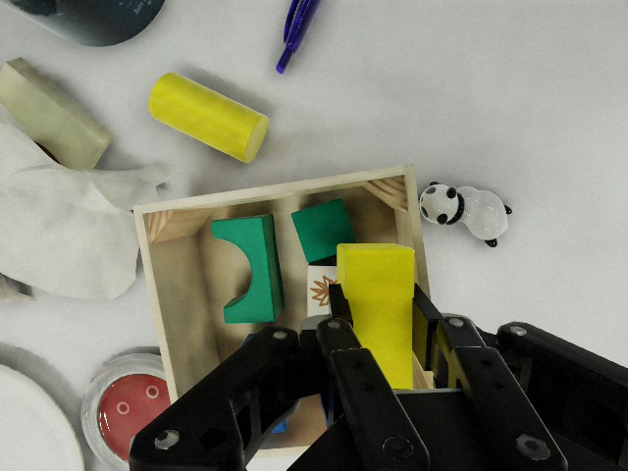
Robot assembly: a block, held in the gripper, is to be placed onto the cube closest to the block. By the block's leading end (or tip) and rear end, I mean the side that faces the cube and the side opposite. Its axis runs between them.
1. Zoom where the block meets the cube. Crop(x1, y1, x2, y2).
crop(270, 220, 460, 410)
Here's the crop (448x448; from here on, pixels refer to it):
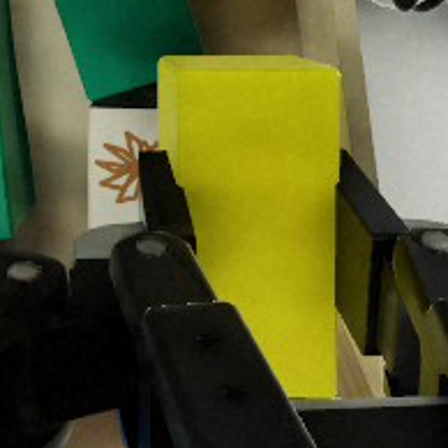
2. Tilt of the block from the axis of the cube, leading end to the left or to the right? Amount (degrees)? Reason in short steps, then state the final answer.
Leading end at [227, 197]
20 mm back along its center line: [244, 224]
If it were straight, that would be at [233, 228]
The difference has a component of 10.9 px to the right
At about 5.44 px/mm, that's 10.9 / 5.44 = 2.0 mm
Its rear end leans asin(2.0 / 20) = 6° that way, so its leading end points to the left
Answer: 6° left
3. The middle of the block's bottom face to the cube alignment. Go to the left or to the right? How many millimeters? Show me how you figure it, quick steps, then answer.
Leading end at [227, 197], cube at [153, 172]
Gap along the axis ≈ 18.1 mm
Pushed straight on, it lands at [223, 174]
Its miss has a component of 70.3 px to the right
Scale that way ≈ 4.36 px/mm
Offset = 70.3 / 4.36 = 16.1 mm
Answer: 16.1 mm left
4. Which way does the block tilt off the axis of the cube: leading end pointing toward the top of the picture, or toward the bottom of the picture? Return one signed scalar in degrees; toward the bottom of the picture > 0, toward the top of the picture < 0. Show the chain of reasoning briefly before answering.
Leading end at [227, 197]
20 mm back along its center line: [244, 224]
If it were straight, that would be at [233, 228]
The difference has a component of 4.8 px toward the top of the picture
At about 5.24 px/mm, that's 4.8 / 5.24 = 0.9 mm
Its rear end leans asin(0.9 / 20) = 3° that way, so its leading end points toward the bottom of the picture
Answer: 3
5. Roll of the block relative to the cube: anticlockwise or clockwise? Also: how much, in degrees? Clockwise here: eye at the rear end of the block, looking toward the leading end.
1° anticlockwise
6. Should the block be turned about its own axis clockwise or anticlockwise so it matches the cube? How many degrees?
1° clockwise
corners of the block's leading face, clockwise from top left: [157, 55], [298, 54], [296, 336], [158, 338]
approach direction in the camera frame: [0.09, -0.10, 0.99]
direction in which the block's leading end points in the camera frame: [-0.02, -0.06, 1.00]
